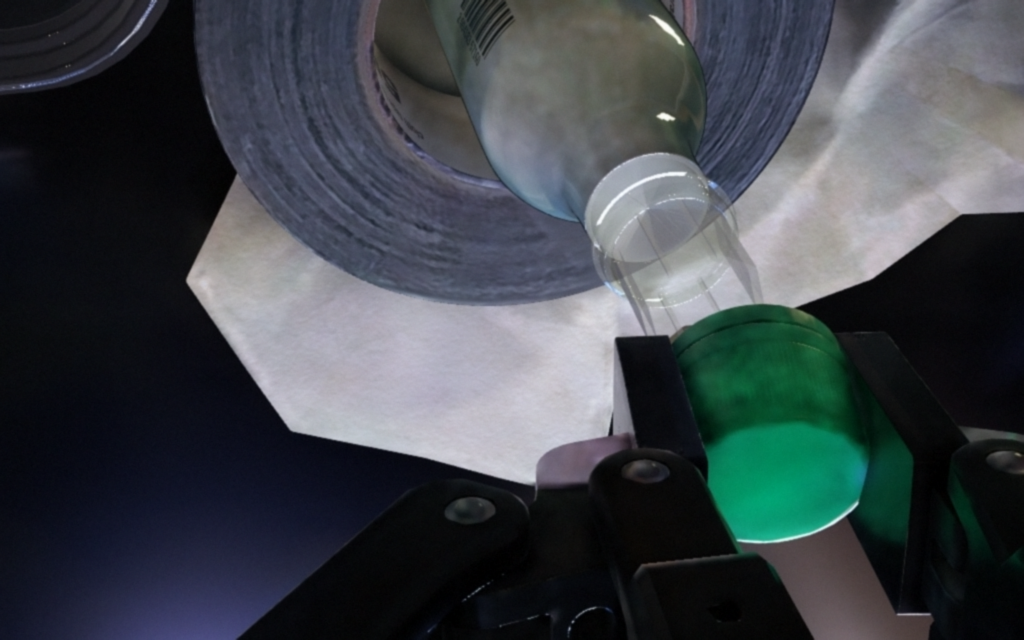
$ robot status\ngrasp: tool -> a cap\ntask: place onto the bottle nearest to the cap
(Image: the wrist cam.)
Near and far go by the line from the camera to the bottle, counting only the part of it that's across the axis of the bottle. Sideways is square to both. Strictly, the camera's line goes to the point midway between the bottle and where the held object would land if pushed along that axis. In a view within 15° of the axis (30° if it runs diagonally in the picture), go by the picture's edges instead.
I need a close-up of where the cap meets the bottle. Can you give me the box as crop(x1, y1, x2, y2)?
crop(470, 110, 930, 570)
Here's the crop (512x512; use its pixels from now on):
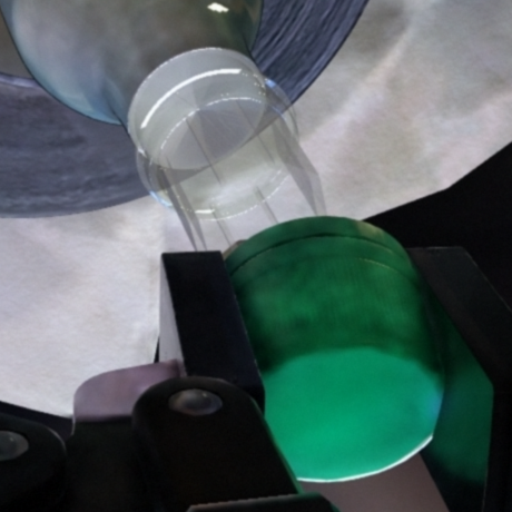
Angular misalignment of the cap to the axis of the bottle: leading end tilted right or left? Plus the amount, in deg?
12° right
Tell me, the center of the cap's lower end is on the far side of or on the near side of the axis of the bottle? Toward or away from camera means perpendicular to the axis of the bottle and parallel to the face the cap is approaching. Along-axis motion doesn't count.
Near side
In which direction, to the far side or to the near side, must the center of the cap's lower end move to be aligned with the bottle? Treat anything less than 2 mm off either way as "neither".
Far side
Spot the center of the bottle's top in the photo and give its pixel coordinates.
(259, 220)
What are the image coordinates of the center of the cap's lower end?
(311, 290)
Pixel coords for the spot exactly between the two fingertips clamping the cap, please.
(306, 319)
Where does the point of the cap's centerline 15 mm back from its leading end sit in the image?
(330, 380)
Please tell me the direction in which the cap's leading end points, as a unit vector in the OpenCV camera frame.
[-0.01, -0.67, 0.74]
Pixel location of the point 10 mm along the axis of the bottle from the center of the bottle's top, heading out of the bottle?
(283, 264)
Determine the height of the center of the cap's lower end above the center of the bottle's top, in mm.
24.6
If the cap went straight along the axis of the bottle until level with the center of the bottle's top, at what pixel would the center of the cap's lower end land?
(246, 178)
